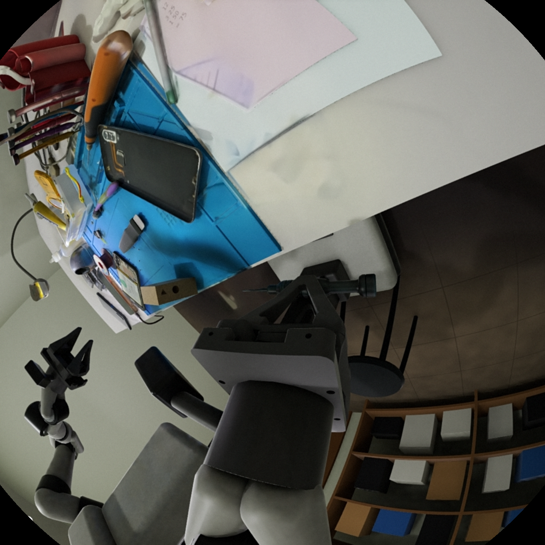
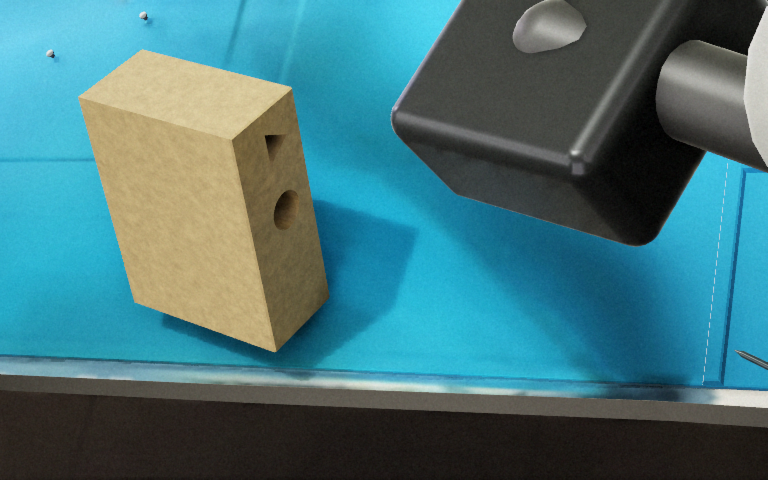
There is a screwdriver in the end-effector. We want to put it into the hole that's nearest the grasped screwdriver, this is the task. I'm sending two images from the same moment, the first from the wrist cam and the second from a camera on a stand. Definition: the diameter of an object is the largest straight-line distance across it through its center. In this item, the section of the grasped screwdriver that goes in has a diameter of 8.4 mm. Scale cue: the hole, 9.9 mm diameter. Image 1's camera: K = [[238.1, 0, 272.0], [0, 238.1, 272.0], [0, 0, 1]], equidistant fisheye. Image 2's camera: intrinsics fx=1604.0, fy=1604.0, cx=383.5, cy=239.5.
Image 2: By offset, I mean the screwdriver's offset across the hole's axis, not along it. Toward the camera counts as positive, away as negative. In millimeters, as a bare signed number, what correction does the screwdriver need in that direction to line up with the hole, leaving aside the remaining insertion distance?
-2.1
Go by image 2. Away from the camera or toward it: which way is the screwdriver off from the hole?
toward
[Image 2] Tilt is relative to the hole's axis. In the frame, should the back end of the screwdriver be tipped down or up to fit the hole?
up
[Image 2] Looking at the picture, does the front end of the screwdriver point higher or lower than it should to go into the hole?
higher
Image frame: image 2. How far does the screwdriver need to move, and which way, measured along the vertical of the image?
1.0 mm toward the top
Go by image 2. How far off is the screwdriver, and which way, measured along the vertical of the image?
1.0 mm toward the bottom
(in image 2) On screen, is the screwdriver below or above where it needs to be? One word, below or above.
below
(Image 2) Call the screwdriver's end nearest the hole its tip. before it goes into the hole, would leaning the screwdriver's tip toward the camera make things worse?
yes
